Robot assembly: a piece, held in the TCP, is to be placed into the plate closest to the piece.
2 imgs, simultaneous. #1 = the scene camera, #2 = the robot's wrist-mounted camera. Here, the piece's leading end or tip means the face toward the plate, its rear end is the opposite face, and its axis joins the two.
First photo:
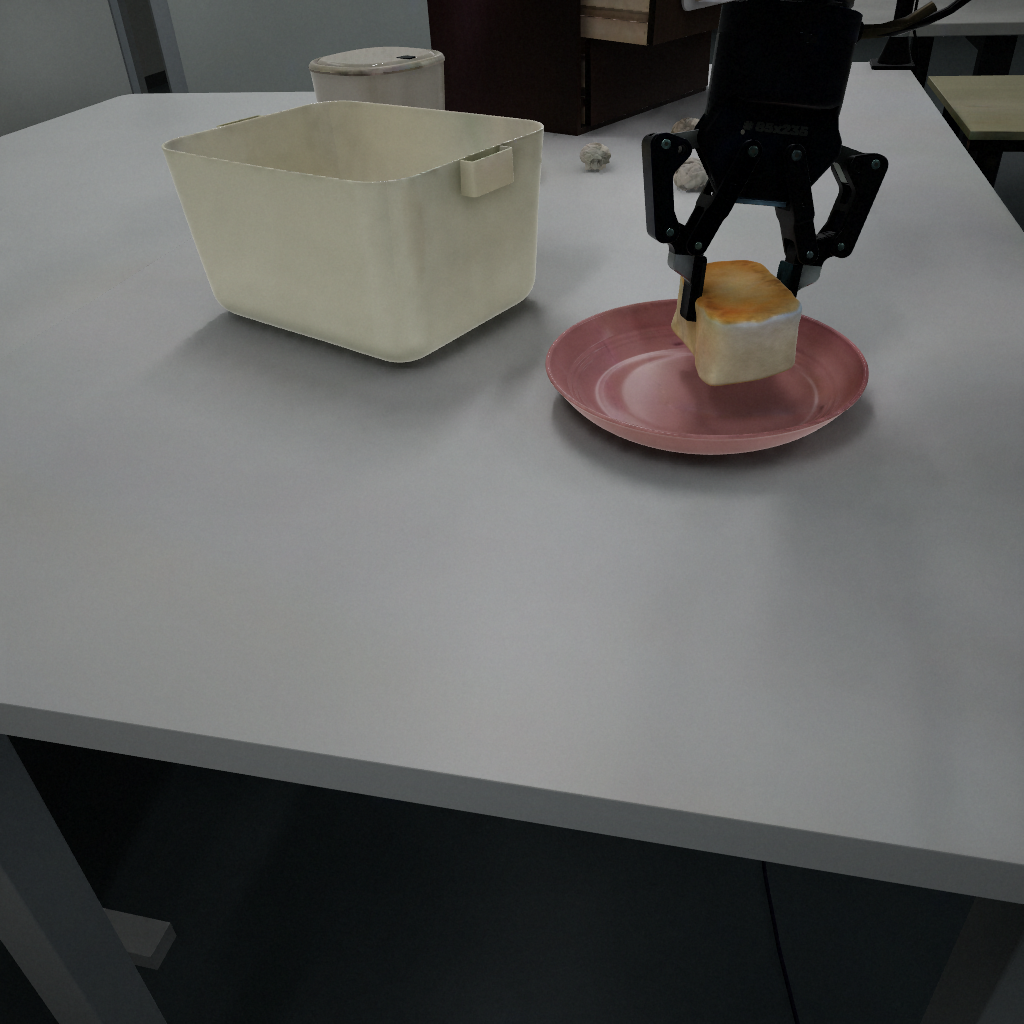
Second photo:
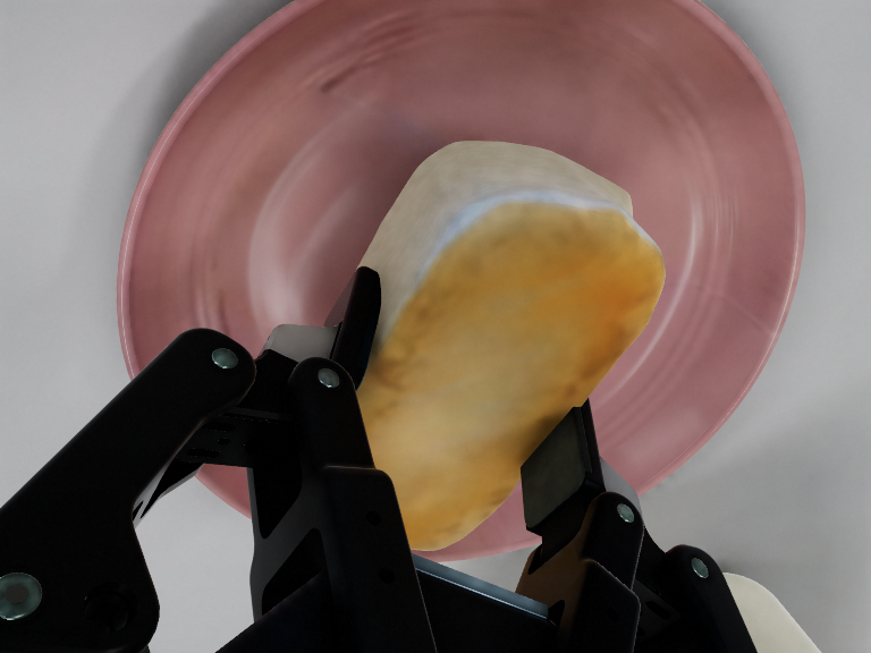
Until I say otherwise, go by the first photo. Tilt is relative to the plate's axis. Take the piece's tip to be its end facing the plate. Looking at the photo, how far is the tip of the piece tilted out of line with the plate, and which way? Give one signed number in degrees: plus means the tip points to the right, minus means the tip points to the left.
5°
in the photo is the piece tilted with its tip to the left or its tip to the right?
right
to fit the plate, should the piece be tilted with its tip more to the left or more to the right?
left
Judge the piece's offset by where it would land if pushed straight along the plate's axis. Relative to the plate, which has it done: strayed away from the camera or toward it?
away
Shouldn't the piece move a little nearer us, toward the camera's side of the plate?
Yes
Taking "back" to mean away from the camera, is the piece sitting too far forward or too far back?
too far back
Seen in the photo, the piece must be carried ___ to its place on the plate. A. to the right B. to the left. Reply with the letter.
B
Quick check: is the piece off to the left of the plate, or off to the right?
It's off to the right.
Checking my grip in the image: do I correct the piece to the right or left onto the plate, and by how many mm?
Left, 17.0 mm
